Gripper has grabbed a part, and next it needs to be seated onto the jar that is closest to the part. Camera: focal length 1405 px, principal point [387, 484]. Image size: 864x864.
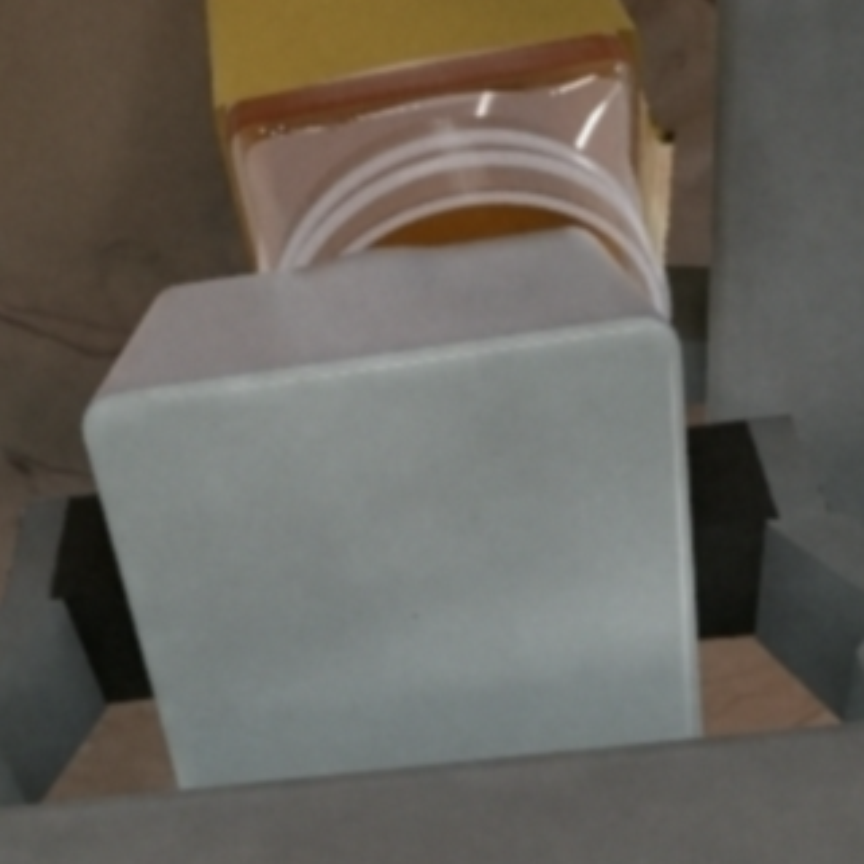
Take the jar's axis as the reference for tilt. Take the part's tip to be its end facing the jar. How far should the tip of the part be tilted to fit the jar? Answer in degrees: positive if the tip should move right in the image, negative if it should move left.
-2°
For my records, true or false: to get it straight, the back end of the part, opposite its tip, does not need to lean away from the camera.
False
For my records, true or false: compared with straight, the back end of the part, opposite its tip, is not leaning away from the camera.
True
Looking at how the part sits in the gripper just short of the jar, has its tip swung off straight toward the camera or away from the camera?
Its tip has swung 17° away from the camera.
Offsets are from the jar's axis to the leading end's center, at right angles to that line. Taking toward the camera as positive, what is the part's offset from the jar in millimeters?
-1.9 mm
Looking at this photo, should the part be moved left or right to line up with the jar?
It should be moved right.
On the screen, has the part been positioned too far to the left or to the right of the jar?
It has been positioned too far to the left.
